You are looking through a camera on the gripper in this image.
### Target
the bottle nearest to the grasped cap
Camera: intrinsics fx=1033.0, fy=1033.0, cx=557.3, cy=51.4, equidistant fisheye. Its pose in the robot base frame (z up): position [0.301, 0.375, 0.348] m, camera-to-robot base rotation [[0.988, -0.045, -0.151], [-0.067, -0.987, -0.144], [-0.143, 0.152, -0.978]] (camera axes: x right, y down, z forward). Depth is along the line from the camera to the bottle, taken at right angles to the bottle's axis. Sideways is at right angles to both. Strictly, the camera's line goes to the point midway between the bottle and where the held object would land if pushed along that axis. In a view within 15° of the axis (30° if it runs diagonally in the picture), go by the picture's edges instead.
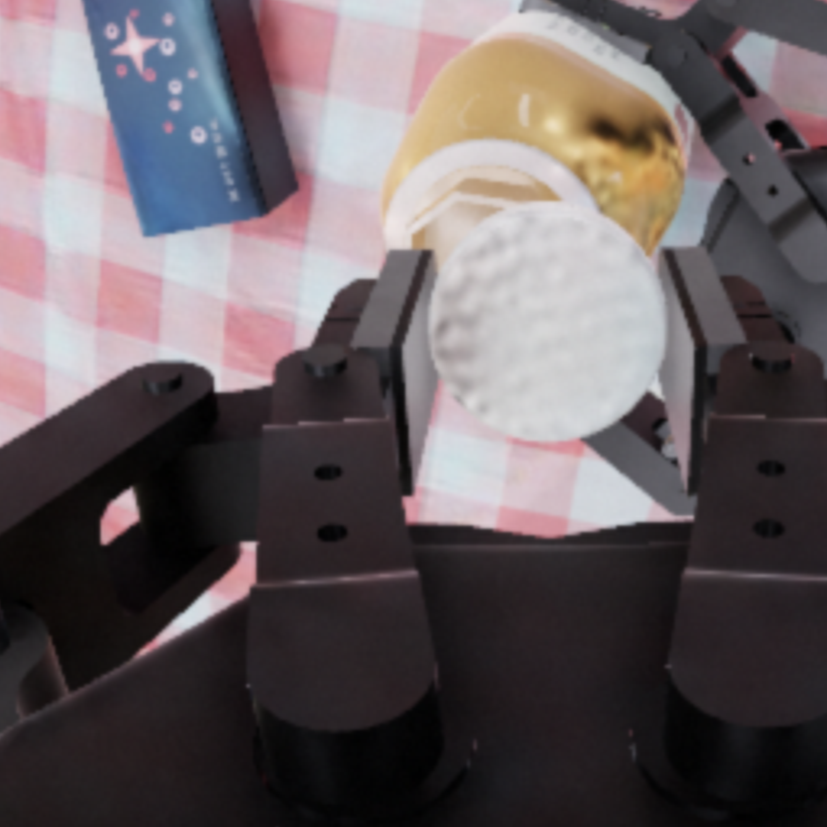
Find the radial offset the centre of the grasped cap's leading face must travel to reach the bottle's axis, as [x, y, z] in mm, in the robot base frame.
[-13.8, 1.2, 0.0]

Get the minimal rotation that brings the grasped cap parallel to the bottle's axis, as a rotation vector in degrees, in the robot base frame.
[13, -10, 0]

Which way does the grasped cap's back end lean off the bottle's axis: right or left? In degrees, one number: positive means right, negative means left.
2

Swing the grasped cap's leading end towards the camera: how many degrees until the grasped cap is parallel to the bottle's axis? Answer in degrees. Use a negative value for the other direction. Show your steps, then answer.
If it were straight, the grasped cap would be seen about 25° from end-on
It's seen about 10° from end-on
Its back end leans 25 - 10 = 15° towards the camera, so its leading end points away from the camera
Final answer: 15

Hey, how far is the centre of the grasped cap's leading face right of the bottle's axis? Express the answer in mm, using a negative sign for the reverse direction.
12.7

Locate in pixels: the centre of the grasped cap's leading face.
(547, 313)

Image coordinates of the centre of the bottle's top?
(480, 273)

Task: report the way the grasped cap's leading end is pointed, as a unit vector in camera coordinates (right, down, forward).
[-0.01, 0.07, 1.00]

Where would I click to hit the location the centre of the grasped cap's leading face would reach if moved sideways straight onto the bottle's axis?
(461, 305)

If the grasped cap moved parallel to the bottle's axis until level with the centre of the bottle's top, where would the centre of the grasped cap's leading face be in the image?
(560, 280)
